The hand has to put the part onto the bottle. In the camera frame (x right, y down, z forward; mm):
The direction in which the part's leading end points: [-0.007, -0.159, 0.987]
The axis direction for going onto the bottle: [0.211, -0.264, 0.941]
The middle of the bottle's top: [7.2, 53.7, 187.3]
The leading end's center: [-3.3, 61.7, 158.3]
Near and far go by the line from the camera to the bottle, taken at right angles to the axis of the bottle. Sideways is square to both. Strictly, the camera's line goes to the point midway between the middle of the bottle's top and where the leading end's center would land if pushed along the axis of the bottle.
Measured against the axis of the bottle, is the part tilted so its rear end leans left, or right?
Right
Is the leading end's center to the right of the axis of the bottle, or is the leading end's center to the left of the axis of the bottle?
Left
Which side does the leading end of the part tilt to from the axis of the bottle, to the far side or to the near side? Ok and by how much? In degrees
Far side, 10.0°
